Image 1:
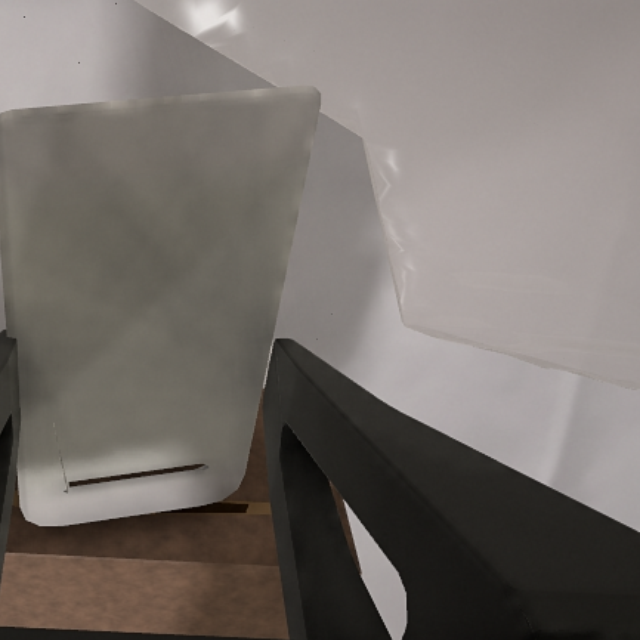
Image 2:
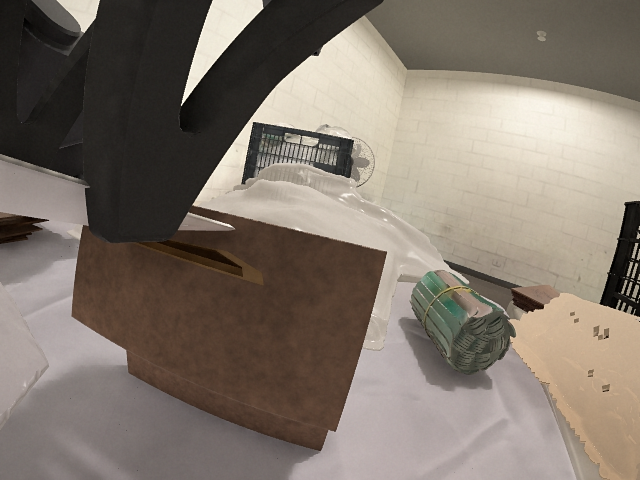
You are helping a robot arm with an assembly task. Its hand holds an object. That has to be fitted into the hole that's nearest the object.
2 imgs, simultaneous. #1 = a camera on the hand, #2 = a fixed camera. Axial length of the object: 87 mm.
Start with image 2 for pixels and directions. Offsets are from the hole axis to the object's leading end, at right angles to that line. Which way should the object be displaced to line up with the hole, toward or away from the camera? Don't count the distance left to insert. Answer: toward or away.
away
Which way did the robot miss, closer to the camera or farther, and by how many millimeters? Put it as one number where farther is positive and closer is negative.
-1.3 mm
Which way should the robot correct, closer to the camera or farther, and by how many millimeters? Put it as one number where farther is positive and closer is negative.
+1.3 mm
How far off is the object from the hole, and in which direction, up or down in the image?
4.8 mm up
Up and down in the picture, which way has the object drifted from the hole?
Up
